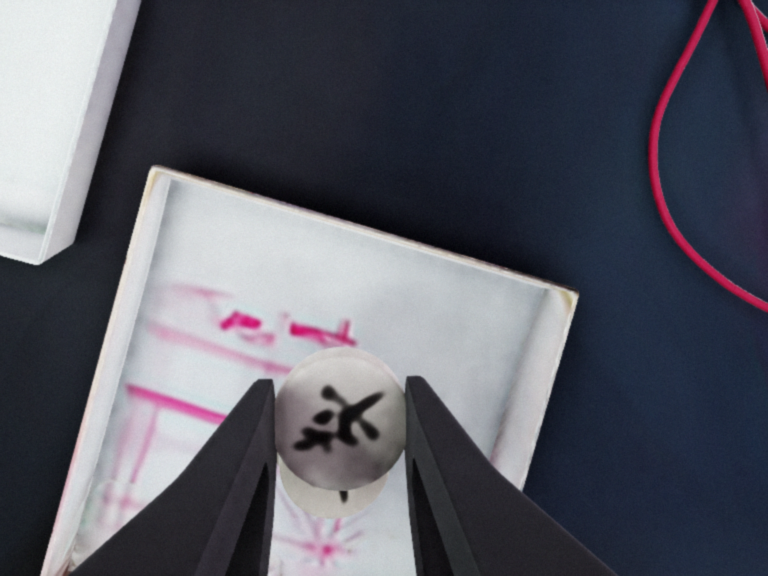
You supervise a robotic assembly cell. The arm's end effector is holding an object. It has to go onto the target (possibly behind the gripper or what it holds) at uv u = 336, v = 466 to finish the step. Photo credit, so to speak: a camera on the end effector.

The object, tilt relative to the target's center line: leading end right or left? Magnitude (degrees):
Right, 6°
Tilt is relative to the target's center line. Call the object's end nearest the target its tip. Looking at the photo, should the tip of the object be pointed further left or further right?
It should be pointed further left.
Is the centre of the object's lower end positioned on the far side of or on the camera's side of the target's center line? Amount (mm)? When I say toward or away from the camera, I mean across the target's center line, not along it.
Camera's side, 17.5 mm
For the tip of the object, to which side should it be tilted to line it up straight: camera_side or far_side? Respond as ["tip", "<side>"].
["tip", "camera_side"]
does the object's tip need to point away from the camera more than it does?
no
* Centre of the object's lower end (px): (341, 409)
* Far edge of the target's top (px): (352, 517)
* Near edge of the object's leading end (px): (323, 348)
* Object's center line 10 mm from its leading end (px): (341, 423)
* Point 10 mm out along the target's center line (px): (341, 483)
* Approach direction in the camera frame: [-0.18, -0.07, 0.98]
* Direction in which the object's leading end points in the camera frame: [-0.07, -0.07, 1.00]
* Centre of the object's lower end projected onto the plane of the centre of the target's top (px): (334, 390)
